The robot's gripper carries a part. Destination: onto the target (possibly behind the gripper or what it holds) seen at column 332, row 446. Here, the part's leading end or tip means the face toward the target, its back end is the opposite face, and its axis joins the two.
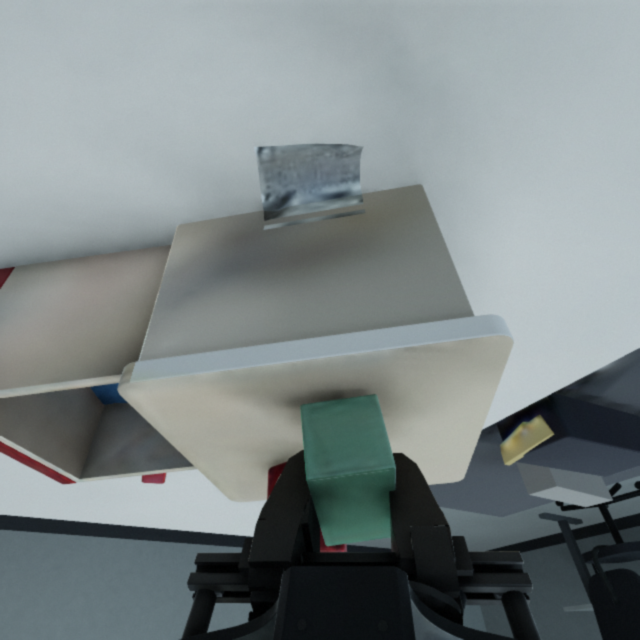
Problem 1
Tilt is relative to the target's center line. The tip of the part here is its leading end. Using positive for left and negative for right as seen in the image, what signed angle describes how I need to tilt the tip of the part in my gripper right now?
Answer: -2.9°
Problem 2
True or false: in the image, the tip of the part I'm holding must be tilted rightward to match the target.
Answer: True
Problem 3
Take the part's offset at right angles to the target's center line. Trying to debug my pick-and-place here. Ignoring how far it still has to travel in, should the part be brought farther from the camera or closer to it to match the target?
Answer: Farther
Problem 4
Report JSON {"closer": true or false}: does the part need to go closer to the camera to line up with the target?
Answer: {"closer": false}
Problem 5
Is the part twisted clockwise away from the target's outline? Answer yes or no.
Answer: Yes
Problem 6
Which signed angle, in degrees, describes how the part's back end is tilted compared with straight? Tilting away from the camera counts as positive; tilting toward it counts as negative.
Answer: -8.5°
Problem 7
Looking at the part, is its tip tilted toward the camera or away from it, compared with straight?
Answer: away
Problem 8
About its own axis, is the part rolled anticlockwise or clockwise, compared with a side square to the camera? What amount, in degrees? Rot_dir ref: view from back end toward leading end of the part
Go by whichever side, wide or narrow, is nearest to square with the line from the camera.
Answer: Clockwise, 0.6°
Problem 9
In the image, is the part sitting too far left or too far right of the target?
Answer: Right
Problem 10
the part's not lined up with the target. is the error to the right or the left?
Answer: to the right
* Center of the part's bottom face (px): [343, 439]
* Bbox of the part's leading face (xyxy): [299, 391, 379, 478]
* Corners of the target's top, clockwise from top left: [103, 382], [528, 331], [462, 482], [232, 503]
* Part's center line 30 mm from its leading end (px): [354, 511]
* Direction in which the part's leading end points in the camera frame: [-0.09, -0.65, 0.76]
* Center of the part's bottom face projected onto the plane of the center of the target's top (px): [342, 420]
